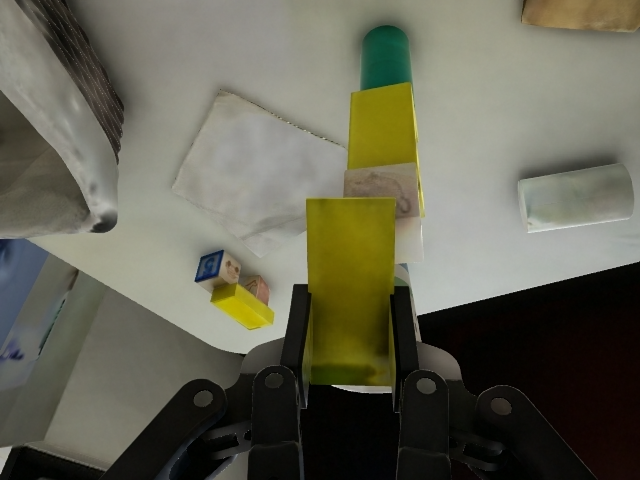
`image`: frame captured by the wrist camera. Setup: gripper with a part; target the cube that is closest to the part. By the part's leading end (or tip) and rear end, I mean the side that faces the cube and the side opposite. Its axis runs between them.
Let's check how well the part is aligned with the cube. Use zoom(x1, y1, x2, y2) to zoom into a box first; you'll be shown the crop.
zoom(200, 170, 430, 400)
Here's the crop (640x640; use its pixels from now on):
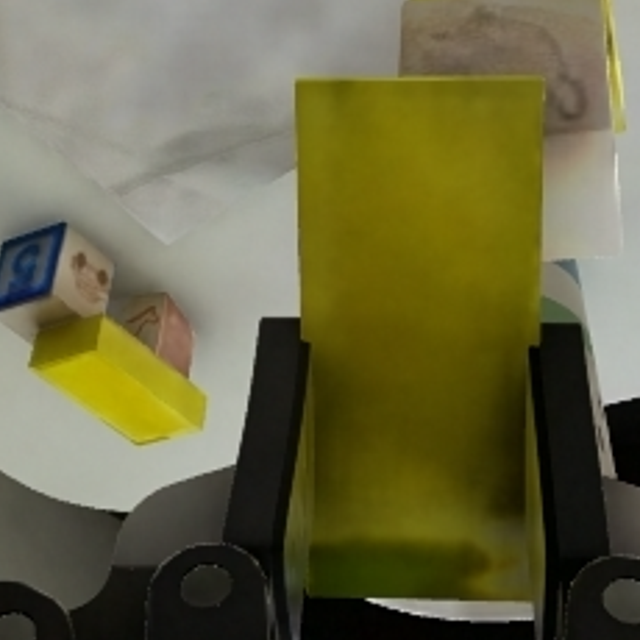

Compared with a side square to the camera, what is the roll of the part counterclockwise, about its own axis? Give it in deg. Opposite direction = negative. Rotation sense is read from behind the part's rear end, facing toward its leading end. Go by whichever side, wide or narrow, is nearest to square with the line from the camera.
1.7

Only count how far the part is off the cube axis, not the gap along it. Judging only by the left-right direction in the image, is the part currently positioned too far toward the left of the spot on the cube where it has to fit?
Yes

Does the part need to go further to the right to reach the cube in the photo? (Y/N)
Y

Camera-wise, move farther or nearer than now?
Farther

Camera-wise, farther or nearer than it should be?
Nearer

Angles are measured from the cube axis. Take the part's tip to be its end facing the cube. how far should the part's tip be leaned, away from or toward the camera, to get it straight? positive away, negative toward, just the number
-14.2°

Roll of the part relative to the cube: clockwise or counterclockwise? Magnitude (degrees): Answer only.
Clockwise, 9.1°

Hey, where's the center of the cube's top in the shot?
(513, 205)

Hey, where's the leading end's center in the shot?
(421, 270)

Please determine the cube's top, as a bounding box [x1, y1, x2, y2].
[389, 127, 627, 272]

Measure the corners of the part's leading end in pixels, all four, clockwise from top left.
(294, 77), (544, 75), (525, 429), (323, 426)

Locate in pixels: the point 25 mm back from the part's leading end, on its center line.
(418, 411)

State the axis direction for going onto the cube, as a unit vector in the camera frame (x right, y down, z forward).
[0.07, -0.79, 0.61]

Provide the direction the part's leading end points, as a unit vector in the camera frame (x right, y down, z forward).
[0.07, -0.61, 0.79]

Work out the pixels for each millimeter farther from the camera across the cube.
4.4

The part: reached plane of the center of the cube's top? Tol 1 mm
No

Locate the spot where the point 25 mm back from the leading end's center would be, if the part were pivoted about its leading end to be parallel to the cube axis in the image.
(415, 442)

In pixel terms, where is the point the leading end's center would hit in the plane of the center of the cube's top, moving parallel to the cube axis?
(424, 194)
